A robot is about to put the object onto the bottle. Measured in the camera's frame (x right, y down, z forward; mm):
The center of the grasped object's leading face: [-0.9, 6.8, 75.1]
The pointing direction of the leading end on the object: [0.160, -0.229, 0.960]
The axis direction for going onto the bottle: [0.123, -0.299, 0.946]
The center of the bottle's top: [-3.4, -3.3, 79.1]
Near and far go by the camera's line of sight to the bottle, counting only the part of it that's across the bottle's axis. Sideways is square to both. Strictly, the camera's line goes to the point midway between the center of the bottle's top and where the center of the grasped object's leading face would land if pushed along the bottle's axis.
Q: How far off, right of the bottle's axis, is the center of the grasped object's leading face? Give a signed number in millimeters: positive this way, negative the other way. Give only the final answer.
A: 6
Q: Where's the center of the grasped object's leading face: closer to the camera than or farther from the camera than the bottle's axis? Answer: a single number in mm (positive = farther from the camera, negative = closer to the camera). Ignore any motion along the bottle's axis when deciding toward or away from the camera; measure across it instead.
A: 6
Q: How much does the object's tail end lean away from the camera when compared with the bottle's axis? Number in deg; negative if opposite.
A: -3
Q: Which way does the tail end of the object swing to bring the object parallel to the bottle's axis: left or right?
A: right
